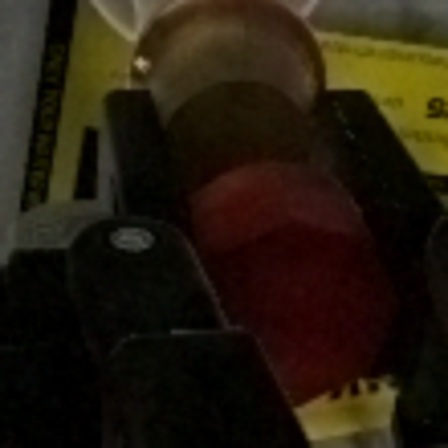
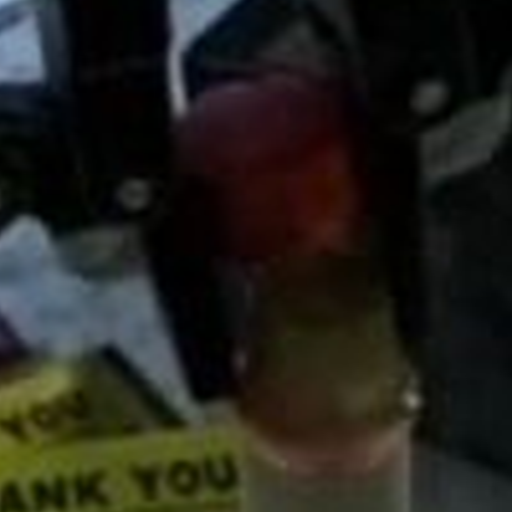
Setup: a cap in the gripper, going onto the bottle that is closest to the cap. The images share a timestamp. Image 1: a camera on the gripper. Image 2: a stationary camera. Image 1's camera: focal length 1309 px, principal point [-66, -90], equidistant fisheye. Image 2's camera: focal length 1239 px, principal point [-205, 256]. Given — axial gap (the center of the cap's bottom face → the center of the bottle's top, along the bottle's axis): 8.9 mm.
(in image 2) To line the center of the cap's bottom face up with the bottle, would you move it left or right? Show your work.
Leading end at [266, 210], bottle at [316, 288]
Gap along the axis ≈ 8.9 mm
Pushed straight on, it lands at [269, 260]
Its miss has a component of 45.8 px left
Scale that way ≈ 7.53 px/mm
Offset = 45.8 / 7.53 = 6.1 mm
So: right
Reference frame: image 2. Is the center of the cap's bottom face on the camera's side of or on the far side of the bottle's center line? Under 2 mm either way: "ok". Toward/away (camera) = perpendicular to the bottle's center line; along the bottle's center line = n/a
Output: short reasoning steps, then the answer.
Image 2: leading end at [266, 210], bottle at [316, 288]
Image 1: leading end at [265, 252], bottle at [236, 150]
Let g be the gap along the axis, d the offset away from image 2's camera, and s the offset to the right in image 2
s ≈ -6.1 mm
In image 2 it looks 11.2 mm out along the axis: 0.78 g + 0.63 d + 0.01 s = 11.2
In image 1 it looks 1.8 mm across the axis (right is positive): -0.5 d - 0.87 s = 1.8
Solving: g = 8.8 mm, d = 7.0 mm
So: far side
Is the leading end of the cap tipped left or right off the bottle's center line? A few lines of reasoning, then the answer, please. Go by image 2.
Leading end at [266, 210]
10 mm back along its center line: [255, 154]
If it were straight, that would be at [263, 151]
The difference has a component of 7.7 px left
At about 7.76 px/mm, that's 7.7 / 7.76 = 1.0 mm
Its tail end leans asin(1.0 / 10) = 6° that way, so its leading end points right
So: right
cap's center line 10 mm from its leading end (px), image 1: [282, 298]
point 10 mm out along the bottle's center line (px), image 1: [241, 191]
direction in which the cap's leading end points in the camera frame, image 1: [0.04, -0.26, 0.97]
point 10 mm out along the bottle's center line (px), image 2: [314, 230]
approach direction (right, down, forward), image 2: [0.26, 0.79, 0.55]
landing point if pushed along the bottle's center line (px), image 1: [259, 214]
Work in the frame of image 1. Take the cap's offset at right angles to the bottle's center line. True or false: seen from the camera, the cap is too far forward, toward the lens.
False
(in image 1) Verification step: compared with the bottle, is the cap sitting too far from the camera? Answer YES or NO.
YES
